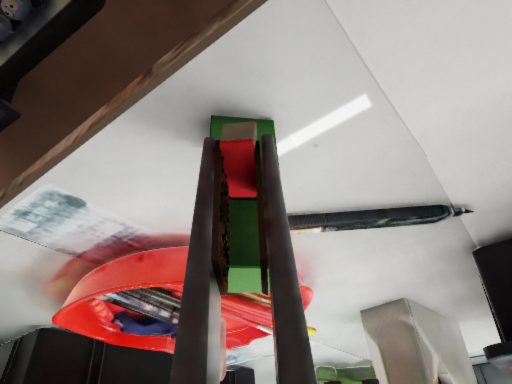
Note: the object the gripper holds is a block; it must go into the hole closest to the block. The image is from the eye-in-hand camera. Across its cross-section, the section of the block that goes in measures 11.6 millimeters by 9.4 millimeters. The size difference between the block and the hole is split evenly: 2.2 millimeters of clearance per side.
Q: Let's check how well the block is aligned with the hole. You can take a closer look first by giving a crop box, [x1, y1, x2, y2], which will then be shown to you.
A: [130, 110, 320, 300]
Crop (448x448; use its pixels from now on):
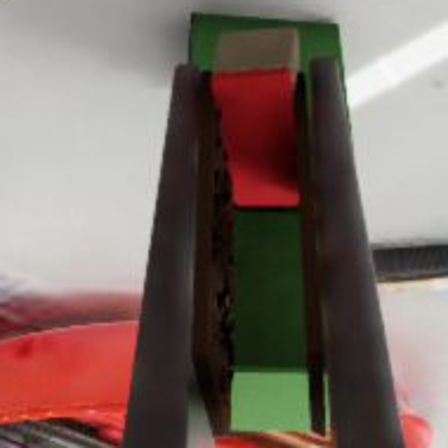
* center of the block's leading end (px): (269, 185)
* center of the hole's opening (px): (258, 182)
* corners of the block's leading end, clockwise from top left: (241, 162), (303, 165), (298, 209), (234, 206)
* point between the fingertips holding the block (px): (261, 122)
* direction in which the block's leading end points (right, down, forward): [0.05, 0.57, 0.82]
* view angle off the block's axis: 35.6 degrees
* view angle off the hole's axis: 37.9 degrees
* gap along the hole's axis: 10.9 mm
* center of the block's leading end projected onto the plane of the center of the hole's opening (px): (262, 221)
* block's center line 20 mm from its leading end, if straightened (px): (285, 109)
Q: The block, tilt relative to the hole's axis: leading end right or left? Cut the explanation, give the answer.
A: right
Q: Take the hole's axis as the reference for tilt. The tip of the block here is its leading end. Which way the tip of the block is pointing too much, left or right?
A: It points too much to the right.
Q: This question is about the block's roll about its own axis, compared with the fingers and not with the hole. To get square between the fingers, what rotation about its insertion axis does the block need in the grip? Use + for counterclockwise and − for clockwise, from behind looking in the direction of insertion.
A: 8.1°
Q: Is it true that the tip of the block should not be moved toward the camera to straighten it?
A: No
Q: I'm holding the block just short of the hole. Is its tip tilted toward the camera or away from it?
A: Away from the camera.
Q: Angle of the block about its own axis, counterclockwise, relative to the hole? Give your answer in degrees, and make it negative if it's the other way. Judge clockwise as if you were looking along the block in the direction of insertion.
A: -8.6
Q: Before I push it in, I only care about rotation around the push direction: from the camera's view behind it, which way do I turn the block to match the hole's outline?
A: Counterclockwise
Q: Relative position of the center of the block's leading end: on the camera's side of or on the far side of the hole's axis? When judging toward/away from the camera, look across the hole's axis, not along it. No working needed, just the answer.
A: camera's side
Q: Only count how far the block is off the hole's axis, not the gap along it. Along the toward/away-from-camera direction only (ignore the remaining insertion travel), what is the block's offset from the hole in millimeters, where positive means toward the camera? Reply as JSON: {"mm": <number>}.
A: {"mm": 8.7}
